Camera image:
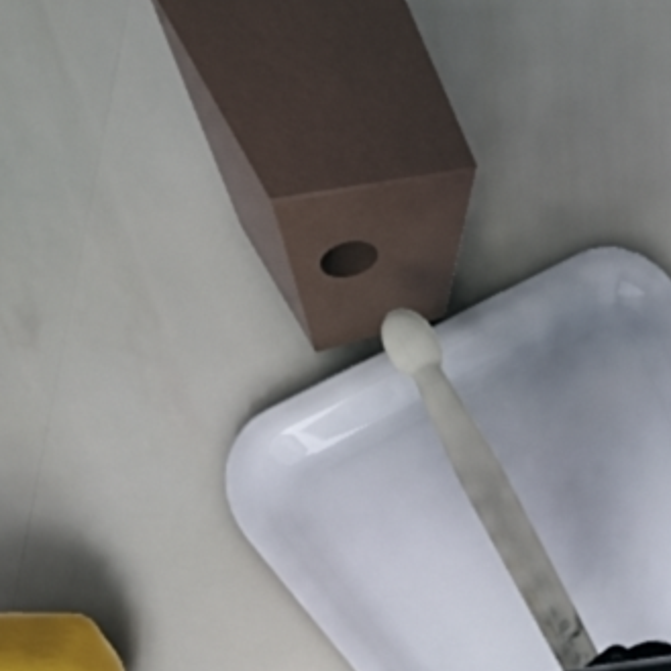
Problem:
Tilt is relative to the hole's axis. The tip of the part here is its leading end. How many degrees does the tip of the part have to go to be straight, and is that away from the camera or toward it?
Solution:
3°, toward the camera
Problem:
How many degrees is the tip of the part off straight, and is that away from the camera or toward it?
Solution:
3°, away from the camera
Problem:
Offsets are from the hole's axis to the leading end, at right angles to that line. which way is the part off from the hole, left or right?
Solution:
right
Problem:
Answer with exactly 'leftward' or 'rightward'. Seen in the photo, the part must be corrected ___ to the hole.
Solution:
leftward
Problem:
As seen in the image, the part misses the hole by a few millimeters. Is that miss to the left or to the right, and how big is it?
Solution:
To the right, 4.4 mm
